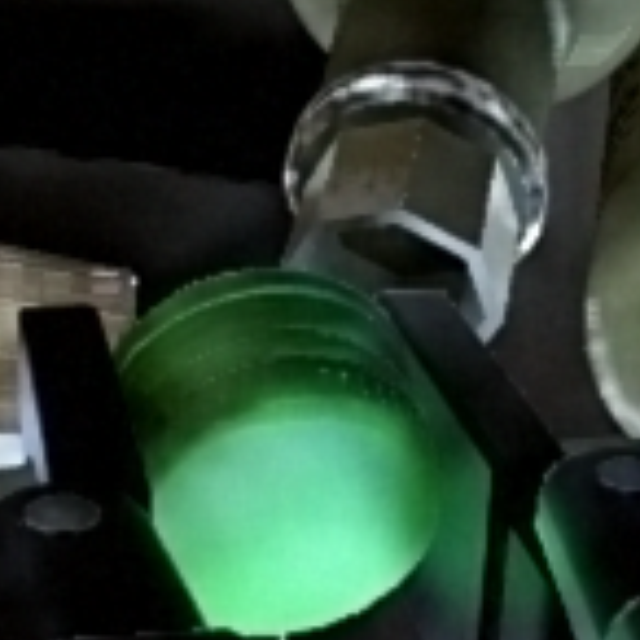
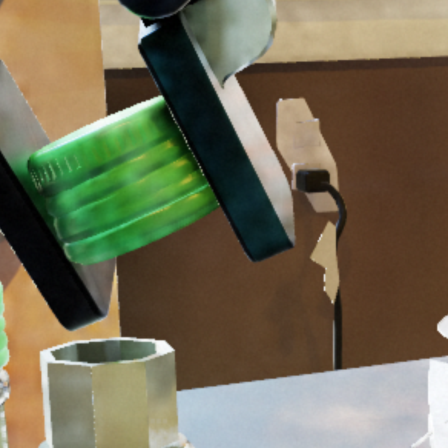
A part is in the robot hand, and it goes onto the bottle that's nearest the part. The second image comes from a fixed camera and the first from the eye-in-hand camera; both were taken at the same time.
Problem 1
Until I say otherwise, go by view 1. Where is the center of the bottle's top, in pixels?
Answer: (389, 300)
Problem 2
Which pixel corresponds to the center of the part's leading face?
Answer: (250, 382)
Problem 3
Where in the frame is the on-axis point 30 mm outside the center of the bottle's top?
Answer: (328, 543)
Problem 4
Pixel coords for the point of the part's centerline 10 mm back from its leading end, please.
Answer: (270, 465)
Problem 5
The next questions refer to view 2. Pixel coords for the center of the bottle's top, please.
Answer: (106, 351)
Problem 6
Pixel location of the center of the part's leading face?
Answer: (153, 232)
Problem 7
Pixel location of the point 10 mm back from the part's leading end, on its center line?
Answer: (124, 169)
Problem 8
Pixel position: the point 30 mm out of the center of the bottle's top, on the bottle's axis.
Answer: (94, 151)
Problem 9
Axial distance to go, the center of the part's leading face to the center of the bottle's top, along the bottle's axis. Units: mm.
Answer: 18 mm
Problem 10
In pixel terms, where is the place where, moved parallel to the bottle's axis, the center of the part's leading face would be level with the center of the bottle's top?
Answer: (160, 356)
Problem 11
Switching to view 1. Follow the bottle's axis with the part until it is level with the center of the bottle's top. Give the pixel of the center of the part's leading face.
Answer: (293, 243)
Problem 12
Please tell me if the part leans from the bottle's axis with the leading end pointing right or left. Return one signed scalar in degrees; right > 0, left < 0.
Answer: -21
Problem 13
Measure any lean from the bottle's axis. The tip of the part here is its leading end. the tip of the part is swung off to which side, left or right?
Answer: left
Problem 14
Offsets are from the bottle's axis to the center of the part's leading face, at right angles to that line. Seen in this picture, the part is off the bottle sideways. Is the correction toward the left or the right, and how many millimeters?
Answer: Toward the right, 10 mm
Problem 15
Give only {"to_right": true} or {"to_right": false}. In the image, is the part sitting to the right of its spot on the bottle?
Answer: {"to_right": false}
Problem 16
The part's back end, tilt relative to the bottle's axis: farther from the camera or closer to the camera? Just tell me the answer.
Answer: Closer
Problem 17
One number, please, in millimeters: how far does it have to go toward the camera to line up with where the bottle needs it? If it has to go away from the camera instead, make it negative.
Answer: -3 mm
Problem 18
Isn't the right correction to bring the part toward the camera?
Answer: No
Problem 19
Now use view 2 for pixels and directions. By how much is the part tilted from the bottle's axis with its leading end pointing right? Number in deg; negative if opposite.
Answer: 21
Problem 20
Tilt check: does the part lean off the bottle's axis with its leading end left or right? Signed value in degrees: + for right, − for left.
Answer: 21
